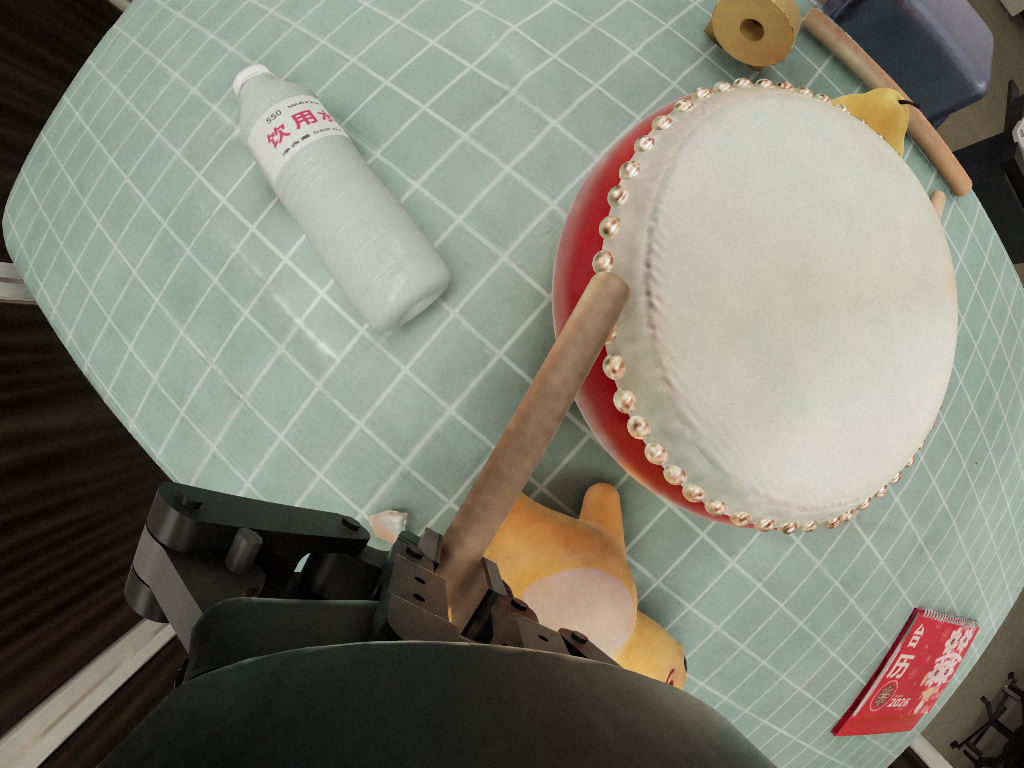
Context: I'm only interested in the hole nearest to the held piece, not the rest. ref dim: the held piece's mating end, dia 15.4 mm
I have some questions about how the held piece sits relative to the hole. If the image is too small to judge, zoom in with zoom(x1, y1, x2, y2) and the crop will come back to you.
zoom(270, 0, 870, 600)
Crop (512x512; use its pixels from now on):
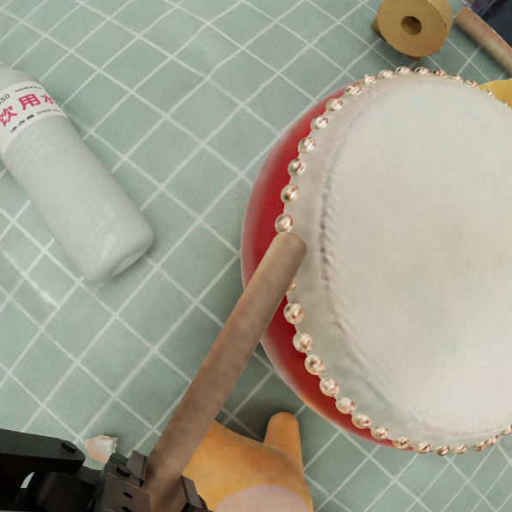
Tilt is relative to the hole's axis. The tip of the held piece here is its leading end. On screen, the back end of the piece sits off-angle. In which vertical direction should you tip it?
Up
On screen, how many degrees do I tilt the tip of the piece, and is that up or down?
9.5°, down
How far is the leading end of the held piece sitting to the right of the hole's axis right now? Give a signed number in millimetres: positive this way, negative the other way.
8.4
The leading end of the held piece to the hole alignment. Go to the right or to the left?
Left
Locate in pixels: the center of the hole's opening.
(411, 25)
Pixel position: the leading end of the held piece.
(294, 238)
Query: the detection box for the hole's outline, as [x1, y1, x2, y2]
[400, 15, 421, 35]
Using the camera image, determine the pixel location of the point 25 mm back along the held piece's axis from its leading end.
(267, 287)
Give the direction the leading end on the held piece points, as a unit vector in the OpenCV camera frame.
[0.50, -0.86, 0.07]
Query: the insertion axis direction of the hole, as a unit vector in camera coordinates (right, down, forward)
[0.54, -0.81, 0.23]
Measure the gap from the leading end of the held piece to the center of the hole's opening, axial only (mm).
242.6
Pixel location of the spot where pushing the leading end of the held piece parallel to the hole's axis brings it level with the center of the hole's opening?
(420, 31)
